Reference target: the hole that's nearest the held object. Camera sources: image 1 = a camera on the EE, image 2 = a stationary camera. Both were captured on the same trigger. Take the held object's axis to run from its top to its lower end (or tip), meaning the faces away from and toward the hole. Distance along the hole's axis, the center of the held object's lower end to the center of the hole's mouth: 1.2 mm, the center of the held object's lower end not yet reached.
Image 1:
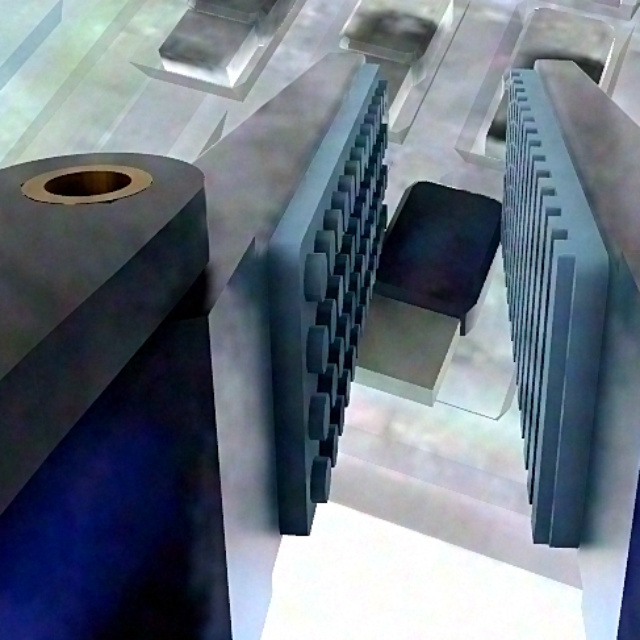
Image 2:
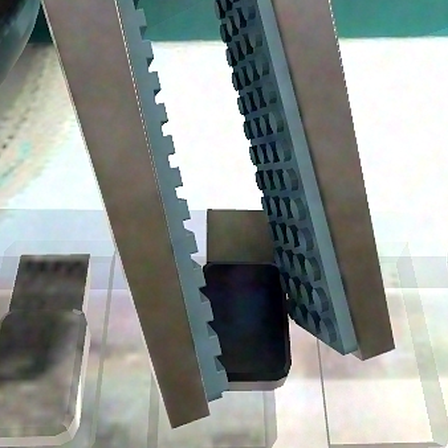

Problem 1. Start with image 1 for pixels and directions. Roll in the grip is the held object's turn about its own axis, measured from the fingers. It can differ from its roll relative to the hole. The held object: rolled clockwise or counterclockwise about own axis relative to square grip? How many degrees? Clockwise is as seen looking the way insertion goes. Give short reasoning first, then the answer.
Across its lower end, its midline runs from (374, 286) to (479, 317)
Square in the fingers, that would run from (371, 300) to (482, 303)
So it's rolled about 17° clockwise
Answer: clockwise, 17°
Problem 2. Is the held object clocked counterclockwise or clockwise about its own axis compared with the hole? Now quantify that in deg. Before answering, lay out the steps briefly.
Across its lower end, its midline runs from (374, 286) to (479, 317)
Matched to the hole, that would run from (374, 286) to (479, 317)
So it's rolled about 0°
Answer: 0°
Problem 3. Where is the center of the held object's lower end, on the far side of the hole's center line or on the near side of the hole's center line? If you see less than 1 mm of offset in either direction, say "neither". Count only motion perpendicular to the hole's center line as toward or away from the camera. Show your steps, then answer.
Image 1: lower end at (426, 301), hole at (472, 283)
Image 2: lower end at (239, 301), hole at (212, 335)
Let g be the gap along the axis, d the offset away from image 1's camera, and s the offset to the right in image 1
s ≈ -6.0 mm
In image 1 it looks -2.7 mm out along the axis: 0.52 g + 0.85 d + 0.04 s = -2.7
In image 2 it looks 5.8 mm out along the axis: 0.36 g - 0.85 d - 0.38 s = 5.8
Solving: g = 1.2 mm, d = -3.6 mm
Answer: near side
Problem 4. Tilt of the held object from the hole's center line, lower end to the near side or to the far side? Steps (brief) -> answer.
If it were straight, the held object would be seen about 30° from end-on
It's seen about 33° from end-on
Its top leans 33 - 30 = 3° to the far side, so its lower end points to the near side
Answer: near side
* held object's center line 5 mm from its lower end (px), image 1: (426, 280)
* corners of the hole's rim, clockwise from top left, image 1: (445, 167), (576, 203), (505, 421), (355, 373)
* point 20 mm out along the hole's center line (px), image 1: (477, 191)
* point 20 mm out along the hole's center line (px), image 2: (218, 282)
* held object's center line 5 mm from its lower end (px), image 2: (242, 290)
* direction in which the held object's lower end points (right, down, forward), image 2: [-0.10, 0.66, 0.75]
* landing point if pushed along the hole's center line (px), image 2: (239, 304)
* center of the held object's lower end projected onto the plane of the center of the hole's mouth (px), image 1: (426, 306)
